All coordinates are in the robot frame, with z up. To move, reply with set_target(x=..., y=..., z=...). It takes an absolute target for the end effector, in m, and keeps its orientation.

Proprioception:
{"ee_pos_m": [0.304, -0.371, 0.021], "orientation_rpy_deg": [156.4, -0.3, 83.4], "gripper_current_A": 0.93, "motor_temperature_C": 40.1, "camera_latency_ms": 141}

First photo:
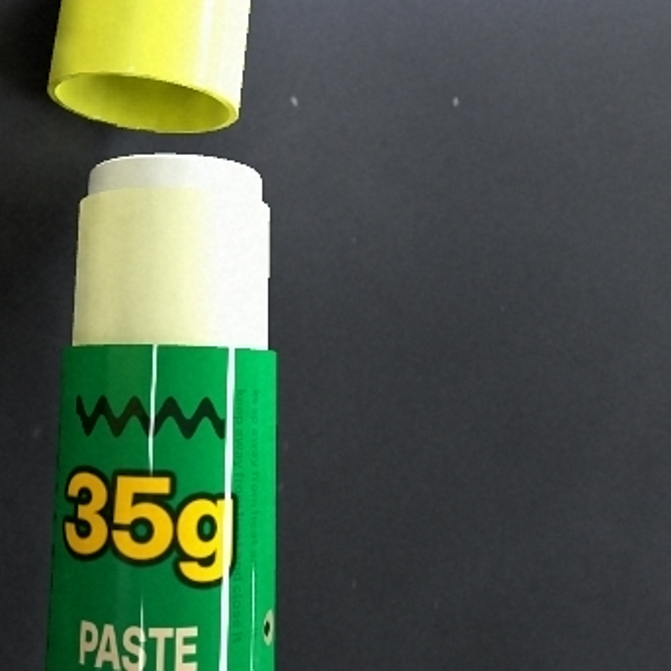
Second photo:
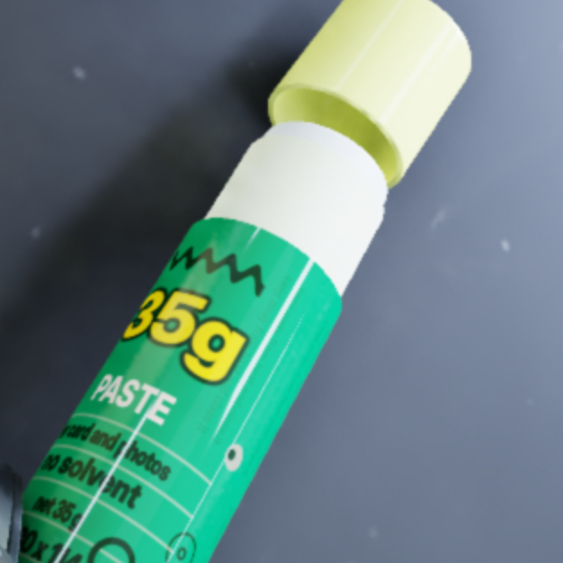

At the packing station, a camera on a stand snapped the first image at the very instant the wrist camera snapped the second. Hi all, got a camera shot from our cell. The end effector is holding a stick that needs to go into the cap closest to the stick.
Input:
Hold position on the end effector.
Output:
set_target(x=0.304, y=-0.371, z=0.021)
